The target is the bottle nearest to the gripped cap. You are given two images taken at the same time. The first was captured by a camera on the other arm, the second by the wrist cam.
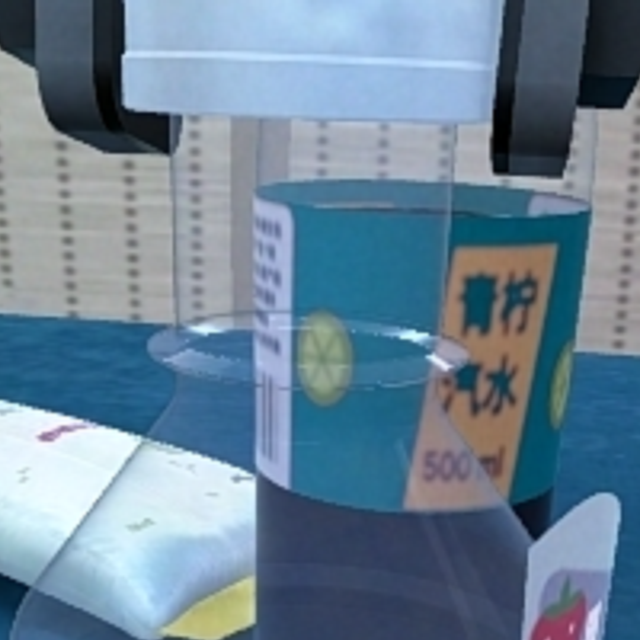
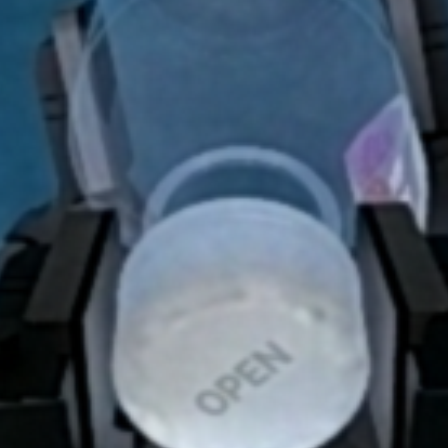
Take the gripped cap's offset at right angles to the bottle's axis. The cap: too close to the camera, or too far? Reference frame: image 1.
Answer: Too far
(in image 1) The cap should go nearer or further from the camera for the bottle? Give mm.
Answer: Nearer, 2.5 mm.
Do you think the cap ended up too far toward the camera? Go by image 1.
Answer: No
